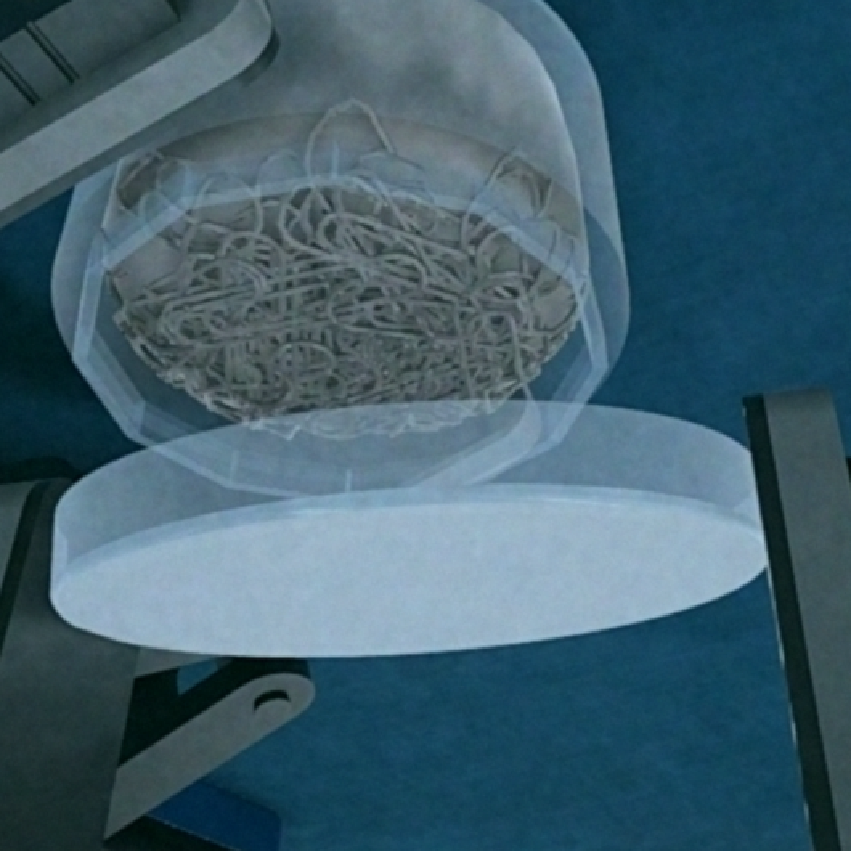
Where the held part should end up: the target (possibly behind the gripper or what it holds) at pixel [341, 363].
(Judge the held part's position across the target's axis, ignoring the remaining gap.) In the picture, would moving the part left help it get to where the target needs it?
Yes
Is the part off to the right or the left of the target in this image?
The right
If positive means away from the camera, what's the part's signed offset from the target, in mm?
-6 mm
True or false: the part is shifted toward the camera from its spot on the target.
True
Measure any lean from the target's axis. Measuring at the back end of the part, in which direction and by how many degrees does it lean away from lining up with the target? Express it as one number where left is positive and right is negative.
-5°
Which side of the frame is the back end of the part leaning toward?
Right
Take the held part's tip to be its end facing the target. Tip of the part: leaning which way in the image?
Left
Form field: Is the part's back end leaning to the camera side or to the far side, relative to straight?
The back end leans 17° to the far side.
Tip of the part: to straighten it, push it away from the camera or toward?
Away
